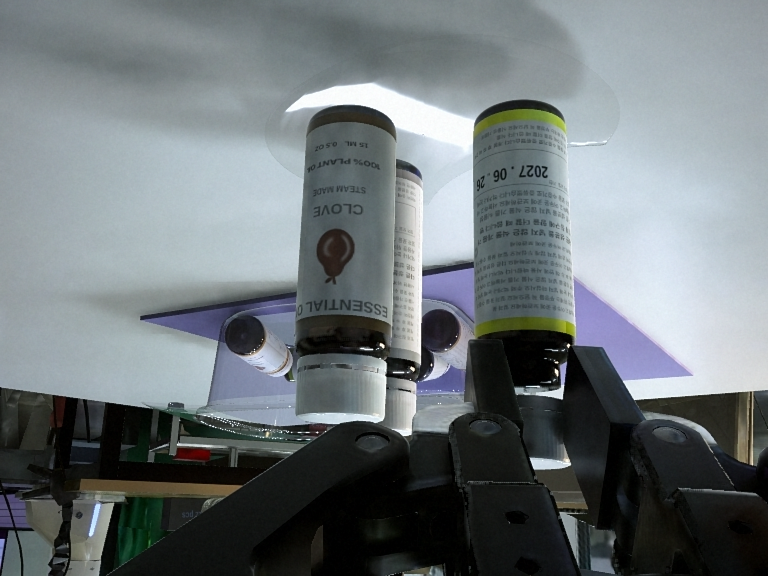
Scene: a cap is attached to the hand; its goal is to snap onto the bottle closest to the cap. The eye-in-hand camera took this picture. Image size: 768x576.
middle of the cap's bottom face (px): (524, 403)
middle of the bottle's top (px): (526, 387)
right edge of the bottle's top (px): (561, 387)
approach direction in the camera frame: [0.03, -0.96, 0.29]
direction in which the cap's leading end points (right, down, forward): [0.06, -0.94, 0.33]
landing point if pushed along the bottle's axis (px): (523, 387)
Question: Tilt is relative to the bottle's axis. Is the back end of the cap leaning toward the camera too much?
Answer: Yes
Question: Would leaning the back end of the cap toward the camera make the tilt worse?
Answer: Yes
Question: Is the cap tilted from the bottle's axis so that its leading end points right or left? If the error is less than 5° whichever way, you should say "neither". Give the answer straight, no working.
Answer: neither
